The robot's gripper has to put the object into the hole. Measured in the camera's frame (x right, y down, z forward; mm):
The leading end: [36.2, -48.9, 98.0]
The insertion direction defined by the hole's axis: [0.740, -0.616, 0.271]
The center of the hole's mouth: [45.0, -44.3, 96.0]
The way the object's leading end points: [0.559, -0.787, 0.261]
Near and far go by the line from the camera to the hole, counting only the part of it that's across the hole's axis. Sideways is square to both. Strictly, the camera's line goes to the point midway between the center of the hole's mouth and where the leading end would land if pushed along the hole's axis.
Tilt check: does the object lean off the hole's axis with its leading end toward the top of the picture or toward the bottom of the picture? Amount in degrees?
Up, 14 deg

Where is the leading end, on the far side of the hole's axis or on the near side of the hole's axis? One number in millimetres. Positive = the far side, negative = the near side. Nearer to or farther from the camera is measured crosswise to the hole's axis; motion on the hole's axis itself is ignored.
4

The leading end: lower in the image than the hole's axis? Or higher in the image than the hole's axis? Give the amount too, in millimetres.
Higher, 9 mm

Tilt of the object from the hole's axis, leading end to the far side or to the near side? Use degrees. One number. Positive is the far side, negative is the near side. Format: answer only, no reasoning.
2
